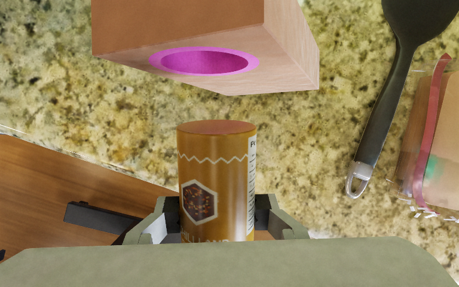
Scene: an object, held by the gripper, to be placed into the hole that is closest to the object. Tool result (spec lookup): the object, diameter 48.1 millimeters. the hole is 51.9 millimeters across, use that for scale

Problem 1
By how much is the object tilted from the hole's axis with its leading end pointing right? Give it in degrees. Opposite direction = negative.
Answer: -1
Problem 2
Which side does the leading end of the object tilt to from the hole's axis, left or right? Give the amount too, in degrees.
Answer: left, 1 degree
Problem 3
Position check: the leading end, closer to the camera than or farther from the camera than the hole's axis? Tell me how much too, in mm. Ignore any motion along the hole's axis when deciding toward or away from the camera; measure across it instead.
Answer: Can't tell exactly from this view: probably between 3.0 mm closer and 7.0 mm farther. A closer look or another angle would help.
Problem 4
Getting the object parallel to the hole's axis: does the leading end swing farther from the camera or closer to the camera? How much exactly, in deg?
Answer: farther, 13 degrees
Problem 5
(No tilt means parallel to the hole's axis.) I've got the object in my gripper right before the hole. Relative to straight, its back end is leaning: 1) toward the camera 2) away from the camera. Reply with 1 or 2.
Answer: 2
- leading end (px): (216, 125)
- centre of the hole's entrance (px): (204, 64)
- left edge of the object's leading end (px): (176, 126)
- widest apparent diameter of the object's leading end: 81 px
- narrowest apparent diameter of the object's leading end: 15 px
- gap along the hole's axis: 36.9 mm
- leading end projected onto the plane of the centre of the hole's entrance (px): (216, 64)
